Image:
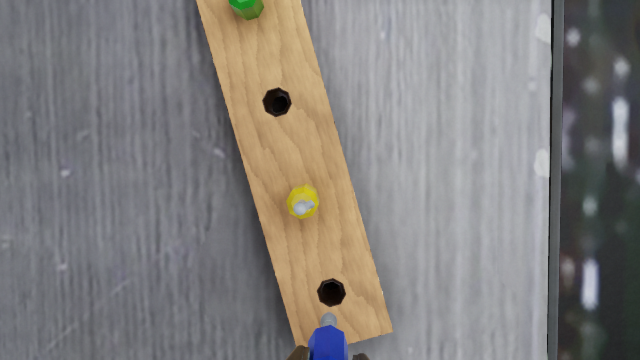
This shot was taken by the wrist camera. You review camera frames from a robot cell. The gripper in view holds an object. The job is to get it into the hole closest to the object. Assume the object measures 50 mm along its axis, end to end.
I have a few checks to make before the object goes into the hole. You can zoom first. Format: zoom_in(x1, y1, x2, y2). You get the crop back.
zoom_in(230, 210, 380, 360)
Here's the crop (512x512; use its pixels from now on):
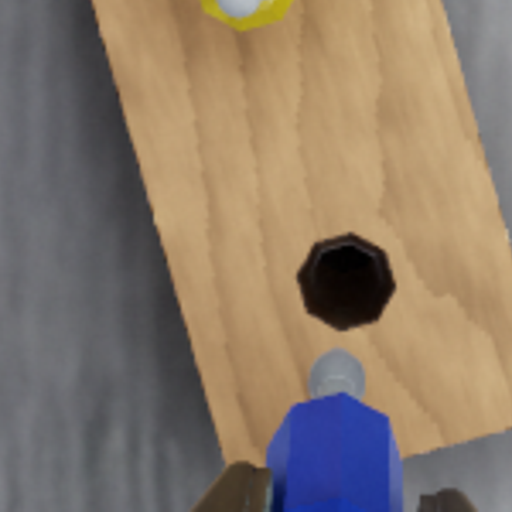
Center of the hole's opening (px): (346, 282)
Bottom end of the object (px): (337, 355)
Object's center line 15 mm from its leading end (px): (335, 440)
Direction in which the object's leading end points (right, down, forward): [0.03, -0.20, 0.98]
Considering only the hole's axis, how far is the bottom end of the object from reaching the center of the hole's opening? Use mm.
Can't tell exactly when looking along the axis: probably 24 to 45 mm. A look from the side would help.
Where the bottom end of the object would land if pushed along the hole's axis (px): (337, 260)
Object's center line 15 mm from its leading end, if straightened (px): (338, 412)
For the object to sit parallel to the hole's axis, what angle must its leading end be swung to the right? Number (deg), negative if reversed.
-1
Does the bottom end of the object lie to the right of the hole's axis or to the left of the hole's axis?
Left
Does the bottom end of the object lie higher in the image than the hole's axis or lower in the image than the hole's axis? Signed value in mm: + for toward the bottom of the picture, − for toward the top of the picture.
-2
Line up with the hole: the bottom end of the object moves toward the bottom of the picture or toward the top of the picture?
Down
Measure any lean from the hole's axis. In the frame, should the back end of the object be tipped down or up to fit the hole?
up
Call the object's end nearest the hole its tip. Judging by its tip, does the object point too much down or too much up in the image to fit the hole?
up
